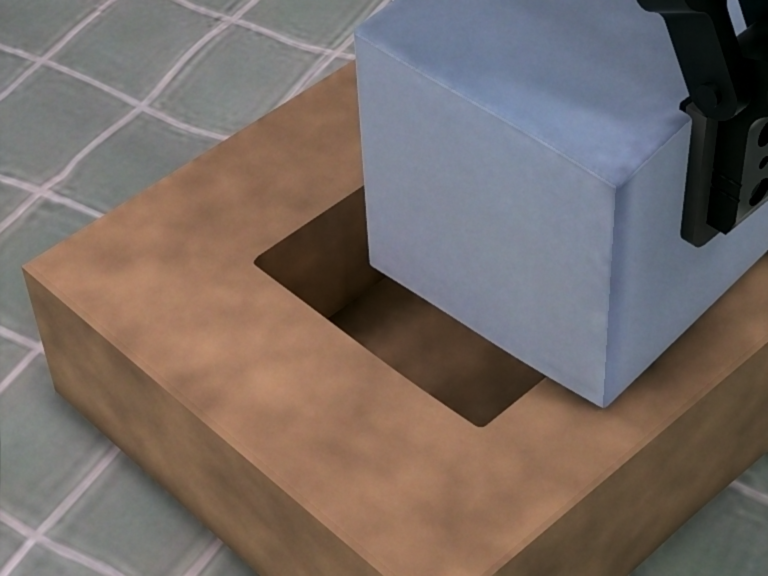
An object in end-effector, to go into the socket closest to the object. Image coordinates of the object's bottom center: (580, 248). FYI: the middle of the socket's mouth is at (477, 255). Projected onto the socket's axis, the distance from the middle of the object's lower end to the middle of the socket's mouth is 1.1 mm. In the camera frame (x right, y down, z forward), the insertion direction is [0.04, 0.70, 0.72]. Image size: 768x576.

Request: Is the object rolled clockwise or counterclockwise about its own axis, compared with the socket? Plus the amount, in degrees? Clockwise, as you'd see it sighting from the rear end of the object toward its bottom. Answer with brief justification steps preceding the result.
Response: Across its bottom, its midline runs from (470, 183) to (701, 319)
Matched to the socket, that would run from (475, 179) to (696, 324)
So it's rolled about 3° counterclockwise
Answer: 3 degrees counterclockwise
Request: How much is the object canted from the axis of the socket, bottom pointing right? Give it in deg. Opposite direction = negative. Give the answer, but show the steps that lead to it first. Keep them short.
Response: Bottom at (580, 248)
50 mm back along its center line: (585, 84)
If it were straight, that would be at (589, 81)
The difference has a component of 3.6 px left
At about 4.72 px/mm, that's 3.6 / 4.72 = 0.8 mm
Its rear end leans asin(0.8 / 50) = 1° that way, so its bottom points right
Answer: 1
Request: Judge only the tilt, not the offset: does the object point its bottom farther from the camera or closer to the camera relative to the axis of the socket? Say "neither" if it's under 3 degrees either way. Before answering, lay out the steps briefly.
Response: If it were straight, the object would be seen about 45° from end-on
It's seen about 44° from end-on
Its rear end leans 45 - 44 = 1° closer to the camera, so its bottom points farther from the camera
Answer: neither
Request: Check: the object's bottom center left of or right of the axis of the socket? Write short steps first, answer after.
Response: Bottom at (580, 248), socket at (477, 255)
Gap along the axis ≈ 1.1 mm
Pushed straight in, it lands at (580, 252)
Its miss has a component of 102.8 px right
Scale that way ≈ 4.28 px/mm
Offset = 102.8 / 4.28 = 24.0 mm
Answer: right
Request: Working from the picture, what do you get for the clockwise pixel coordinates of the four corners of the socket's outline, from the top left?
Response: (249, 261), (478, 108), (707, 250), (476, 433)
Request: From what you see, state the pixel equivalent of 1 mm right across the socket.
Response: 4.3
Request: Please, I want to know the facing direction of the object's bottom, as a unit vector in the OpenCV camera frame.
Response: [0.06, 0.68, 0.73]
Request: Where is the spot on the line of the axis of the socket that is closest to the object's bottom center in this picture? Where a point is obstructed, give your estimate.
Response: (477, 251)
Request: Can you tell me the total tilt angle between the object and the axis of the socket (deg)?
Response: 1
